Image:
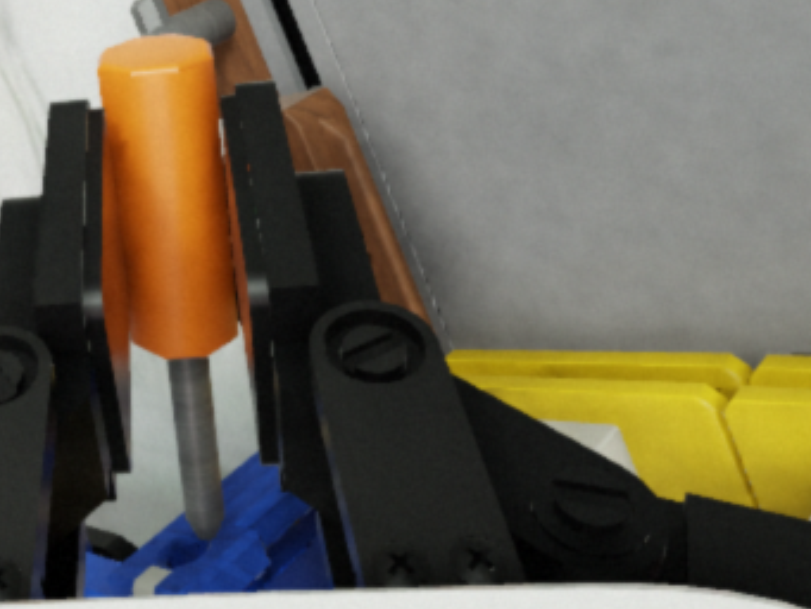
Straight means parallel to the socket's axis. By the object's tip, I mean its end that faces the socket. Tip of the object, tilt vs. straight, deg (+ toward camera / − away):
-16°
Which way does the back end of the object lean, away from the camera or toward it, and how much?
Toward the camera, 16 degrees.
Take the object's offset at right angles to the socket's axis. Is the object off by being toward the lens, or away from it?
Toward the lens, 4.4 mm.
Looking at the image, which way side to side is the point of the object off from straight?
Left
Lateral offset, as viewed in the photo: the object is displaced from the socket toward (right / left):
Right
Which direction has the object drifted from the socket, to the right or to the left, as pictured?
It has drifted to the right.
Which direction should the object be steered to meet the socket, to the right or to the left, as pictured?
It should be steered to the left.
